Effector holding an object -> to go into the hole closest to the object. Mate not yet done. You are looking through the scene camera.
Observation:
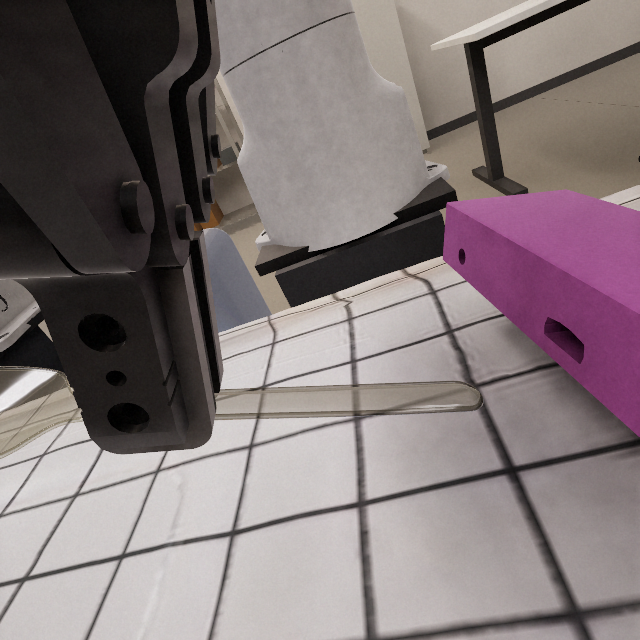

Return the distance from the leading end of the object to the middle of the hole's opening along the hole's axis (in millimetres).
22.9 mm

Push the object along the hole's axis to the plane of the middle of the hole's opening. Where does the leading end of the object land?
(575, 380)

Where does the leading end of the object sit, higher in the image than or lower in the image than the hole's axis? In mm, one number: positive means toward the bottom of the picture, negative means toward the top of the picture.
10.4

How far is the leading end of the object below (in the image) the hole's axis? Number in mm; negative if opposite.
10.4

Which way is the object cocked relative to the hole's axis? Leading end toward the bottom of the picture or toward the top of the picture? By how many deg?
Down, 5°

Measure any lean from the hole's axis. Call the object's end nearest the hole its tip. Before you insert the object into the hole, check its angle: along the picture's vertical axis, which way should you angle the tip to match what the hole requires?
Up

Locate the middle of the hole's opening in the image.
(563, 337)

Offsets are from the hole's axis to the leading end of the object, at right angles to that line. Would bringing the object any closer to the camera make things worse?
Yes

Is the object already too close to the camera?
Yes

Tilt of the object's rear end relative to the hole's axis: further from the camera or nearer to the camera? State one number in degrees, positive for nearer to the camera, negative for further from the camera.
3

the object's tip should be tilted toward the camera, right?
yes

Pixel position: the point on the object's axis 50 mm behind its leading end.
(262, 405)

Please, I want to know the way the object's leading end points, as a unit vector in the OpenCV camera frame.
[0.99, -0.03, 0.11]

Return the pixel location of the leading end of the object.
(481, 394)
